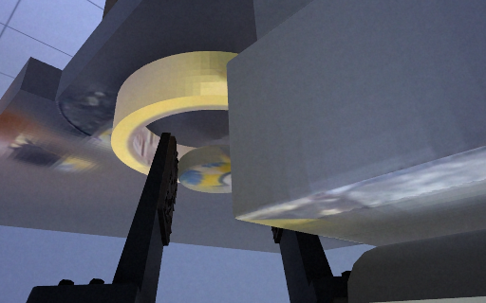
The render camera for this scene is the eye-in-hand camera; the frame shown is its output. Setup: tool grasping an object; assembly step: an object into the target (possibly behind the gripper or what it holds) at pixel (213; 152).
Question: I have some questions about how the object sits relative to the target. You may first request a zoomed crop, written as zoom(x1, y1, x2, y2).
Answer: zoom(80, 0, 370, 290)
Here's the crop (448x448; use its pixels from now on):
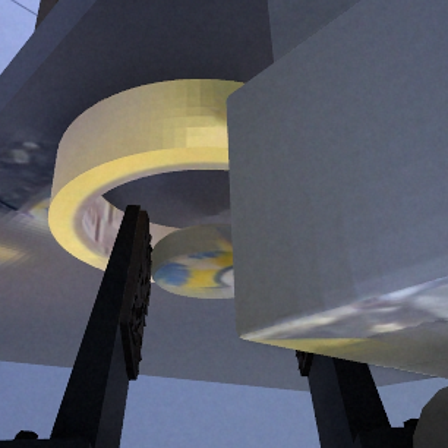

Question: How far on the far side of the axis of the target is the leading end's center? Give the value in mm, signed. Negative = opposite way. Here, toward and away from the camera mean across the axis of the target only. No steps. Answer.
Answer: 1.2

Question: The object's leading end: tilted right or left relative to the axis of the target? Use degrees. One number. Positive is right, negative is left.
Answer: 1.0

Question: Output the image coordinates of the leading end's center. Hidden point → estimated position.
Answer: (217, 249)

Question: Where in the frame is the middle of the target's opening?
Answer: (206, 235)

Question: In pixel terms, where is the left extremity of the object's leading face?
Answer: (154, 249)

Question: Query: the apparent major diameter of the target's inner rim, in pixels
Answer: 241

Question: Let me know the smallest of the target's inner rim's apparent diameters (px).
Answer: 107

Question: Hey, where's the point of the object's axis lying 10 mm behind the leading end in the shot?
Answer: (218, 276)

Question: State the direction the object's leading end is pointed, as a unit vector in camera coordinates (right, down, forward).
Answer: [-0.04, -0.90, 0.43]

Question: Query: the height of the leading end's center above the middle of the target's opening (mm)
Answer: 4.9

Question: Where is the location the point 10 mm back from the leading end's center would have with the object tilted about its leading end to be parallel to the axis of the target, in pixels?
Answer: (218, 276)

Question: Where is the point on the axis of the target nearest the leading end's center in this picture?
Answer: (206, 248)

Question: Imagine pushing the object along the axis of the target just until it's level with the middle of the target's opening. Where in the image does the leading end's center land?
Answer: (217, 236)
